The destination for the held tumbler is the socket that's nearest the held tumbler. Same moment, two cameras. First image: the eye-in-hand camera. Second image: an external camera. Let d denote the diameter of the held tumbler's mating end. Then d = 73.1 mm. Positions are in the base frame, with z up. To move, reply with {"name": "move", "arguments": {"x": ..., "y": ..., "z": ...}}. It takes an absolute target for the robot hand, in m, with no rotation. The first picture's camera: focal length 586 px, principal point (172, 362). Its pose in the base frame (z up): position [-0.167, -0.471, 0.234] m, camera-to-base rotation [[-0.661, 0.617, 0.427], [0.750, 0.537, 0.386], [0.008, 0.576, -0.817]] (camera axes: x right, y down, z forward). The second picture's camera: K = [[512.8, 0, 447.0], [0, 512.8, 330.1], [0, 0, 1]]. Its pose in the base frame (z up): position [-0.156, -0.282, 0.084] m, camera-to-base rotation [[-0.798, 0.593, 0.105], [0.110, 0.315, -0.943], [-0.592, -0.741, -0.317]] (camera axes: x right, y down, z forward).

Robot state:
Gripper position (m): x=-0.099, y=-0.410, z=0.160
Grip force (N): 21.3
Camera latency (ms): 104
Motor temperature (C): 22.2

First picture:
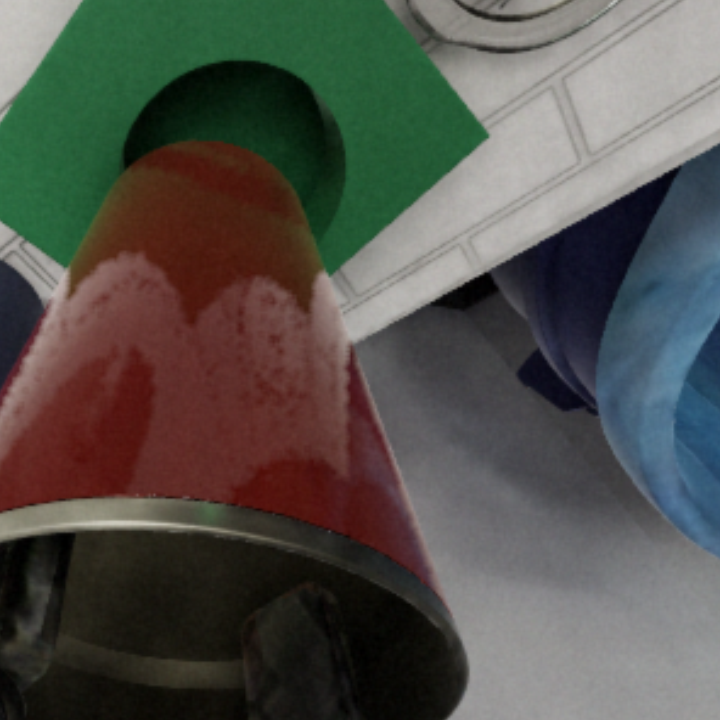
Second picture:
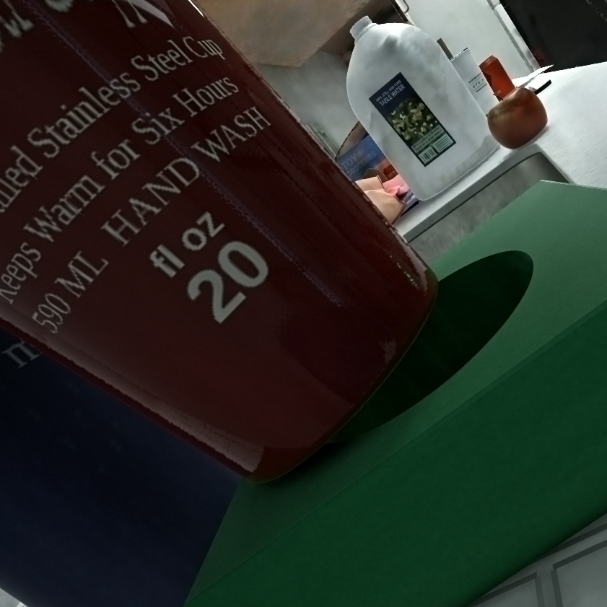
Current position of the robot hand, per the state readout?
x=-0.099, y=-0.410, z=0.160

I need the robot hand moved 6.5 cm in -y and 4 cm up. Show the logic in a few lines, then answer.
Now at x=-0.099, y=-0.410, z=0.160
Move by x=0.000, y=-0.065, z=0.040
x: -0.099 + 0.000 = -0.099
y: -0.410 - 0.065 = -0.475
z: 0.160 + 0.040 = 0.200
Answer: {"name": "move", "arguments": {"x": -0.099, "y": -0.475, "z": 0.200}}
